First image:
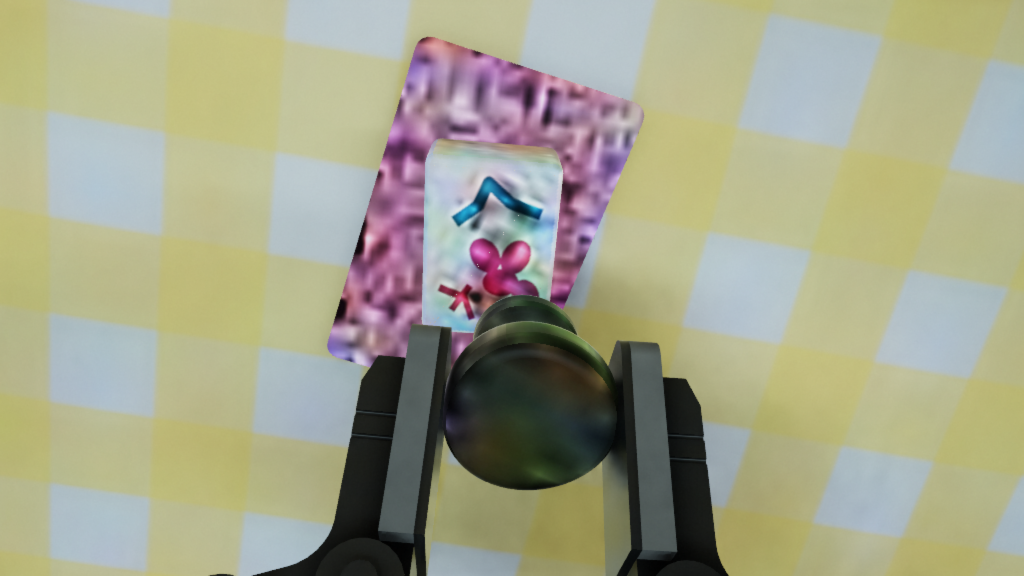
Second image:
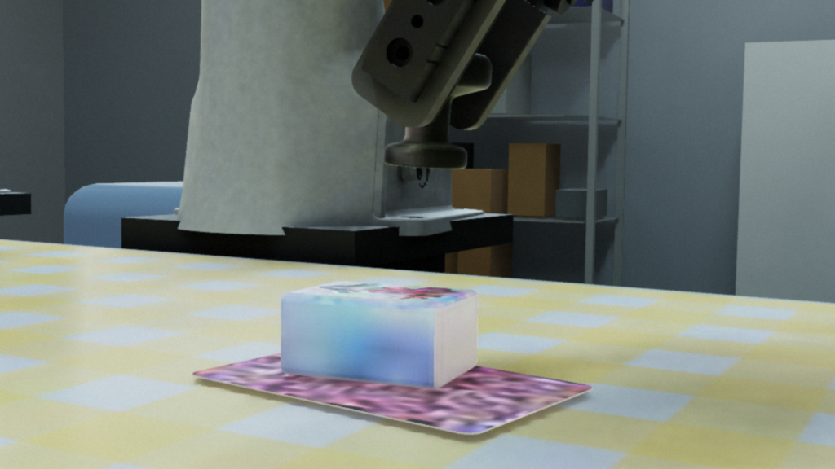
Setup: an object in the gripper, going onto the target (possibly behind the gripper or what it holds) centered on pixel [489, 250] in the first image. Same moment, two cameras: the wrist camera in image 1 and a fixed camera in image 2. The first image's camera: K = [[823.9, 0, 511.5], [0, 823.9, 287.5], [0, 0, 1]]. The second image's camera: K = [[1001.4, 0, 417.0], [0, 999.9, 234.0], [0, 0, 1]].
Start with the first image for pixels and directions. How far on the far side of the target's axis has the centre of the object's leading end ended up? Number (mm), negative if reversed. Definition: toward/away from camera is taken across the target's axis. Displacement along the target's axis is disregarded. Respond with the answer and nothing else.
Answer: 8.7
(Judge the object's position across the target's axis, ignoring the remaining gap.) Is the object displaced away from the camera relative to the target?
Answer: Yes
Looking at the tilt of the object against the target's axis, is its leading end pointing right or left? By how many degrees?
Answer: Right, 1°
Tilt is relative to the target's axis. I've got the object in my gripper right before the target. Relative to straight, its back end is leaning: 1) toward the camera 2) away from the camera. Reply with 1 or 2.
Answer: 2
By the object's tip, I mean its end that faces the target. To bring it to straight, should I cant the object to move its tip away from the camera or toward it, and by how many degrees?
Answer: Tip away from the camera, 3°
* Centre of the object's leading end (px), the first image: (526, 341)
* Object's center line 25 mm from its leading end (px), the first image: (527, 409)
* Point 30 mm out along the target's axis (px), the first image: (487, 298)
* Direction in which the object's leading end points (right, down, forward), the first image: [0.00, -0.40, 0.92]
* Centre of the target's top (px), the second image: (381, 290)
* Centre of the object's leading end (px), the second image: (424, 166)
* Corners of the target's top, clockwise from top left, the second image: (278, 292), (333, 279), (480, 288), (439, 304)
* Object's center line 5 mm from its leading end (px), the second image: (426, 146)
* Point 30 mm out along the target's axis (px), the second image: (383, 171)
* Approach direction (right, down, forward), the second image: [-0.01, 1.00, 0.08]
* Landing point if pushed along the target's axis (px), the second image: (423, 289)
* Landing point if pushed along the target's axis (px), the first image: (521, 285)
